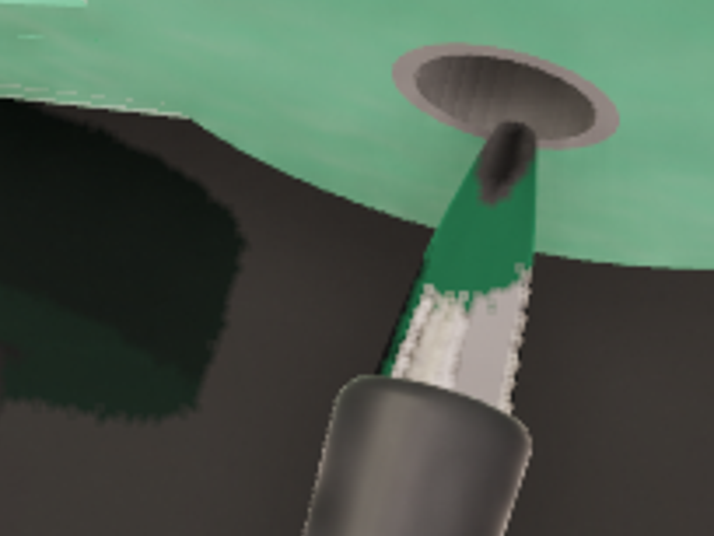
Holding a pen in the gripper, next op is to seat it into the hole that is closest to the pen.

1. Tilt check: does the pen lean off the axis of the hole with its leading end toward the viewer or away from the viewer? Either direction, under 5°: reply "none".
none
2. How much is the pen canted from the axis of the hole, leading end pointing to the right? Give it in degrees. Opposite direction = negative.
2
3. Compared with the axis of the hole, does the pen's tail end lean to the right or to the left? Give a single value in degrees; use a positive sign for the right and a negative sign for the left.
-2
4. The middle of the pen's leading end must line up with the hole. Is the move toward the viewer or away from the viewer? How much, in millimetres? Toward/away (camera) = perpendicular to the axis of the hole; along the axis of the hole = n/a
3 mm toward
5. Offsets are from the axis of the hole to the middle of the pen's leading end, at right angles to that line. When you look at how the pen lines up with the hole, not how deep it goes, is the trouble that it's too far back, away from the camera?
Yes
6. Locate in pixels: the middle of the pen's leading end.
(517, 129)
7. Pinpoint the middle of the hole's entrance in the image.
(504, 98)
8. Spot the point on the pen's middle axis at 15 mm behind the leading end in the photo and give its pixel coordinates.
(452, 359)
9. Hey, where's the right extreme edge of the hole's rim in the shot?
(596, 121)
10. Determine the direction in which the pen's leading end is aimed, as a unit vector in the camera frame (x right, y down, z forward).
[0.27, -0.93, 0.26]
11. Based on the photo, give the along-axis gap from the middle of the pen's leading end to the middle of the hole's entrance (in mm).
0
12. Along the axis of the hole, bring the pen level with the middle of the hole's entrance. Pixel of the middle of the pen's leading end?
(518, 124)
